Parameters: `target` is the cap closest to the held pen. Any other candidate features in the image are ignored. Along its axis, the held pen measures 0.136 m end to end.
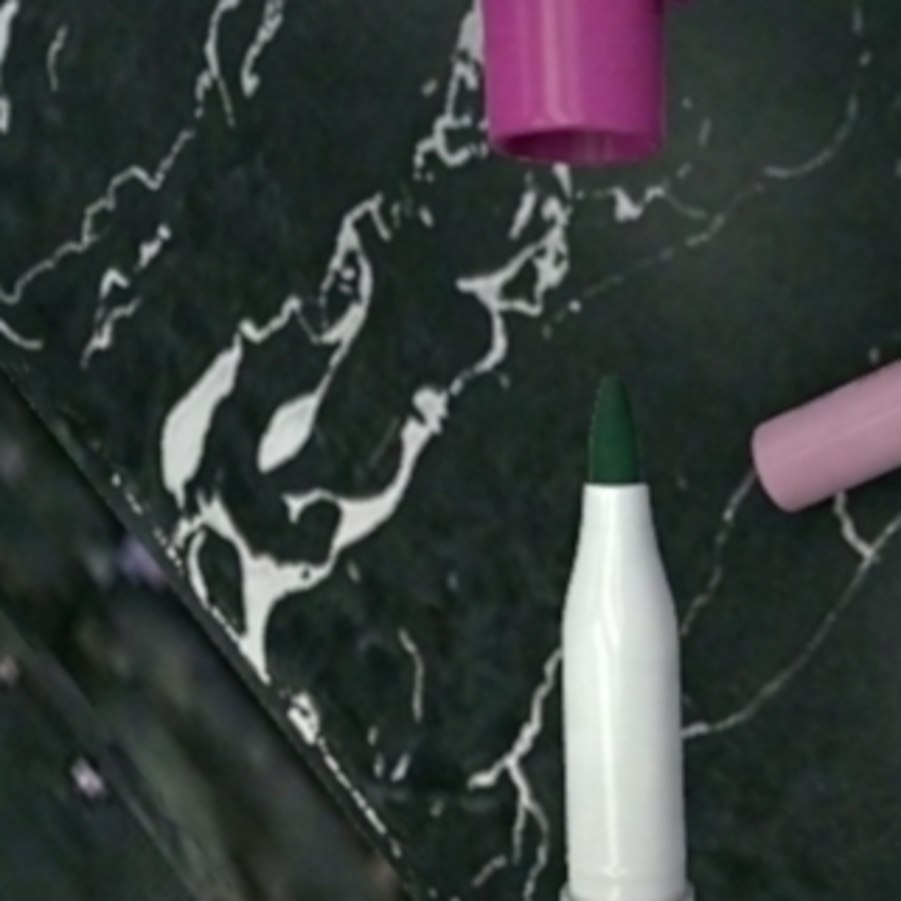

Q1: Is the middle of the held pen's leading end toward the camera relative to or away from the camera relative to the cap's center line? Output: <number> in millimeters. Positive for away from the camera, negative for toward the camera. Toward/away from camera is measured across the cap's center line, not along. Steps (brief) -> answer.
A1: Leading end at (612, 375), cap at (577, 146)
Gap along the axis ≈ 12.9 mm
Pushed straight in, it lands at (606, 160)
Its miss has a component of 13.5 px away from the camera
Scale that way ≈ 3.36 px/mm
Offset = 13.5 / 3.36 = 4.0 mm
Answer: +4.0
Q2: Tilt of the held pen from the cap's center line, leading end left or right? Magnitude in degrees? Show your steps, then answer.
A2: Leading end at (612, 375)
30 mm back along its center line: (625, 811)
If it were straight, that would be at (626, 826)
The difference has a component of 0.1 px left
At about 13.91 px/mm, that's 0.1 / 13.91 = 0.0 mm
Its rear end leans asin(0.0 / 30) = 0° that way
Answer: 0 degrees
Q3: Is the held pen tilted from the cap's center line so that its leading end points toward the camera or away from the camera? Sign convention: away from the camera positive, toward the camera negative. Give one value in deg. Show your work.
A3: If it were straight, the held pen would be seen about 85° from end-on
It's seen about 94° from end-on
Its rear end leans 94 - 85 = 9° away from the camera, so its leading end points toward the camera
Answer: -9
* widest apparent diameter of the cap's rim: 151 px
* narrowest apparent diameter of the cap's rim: 32 px
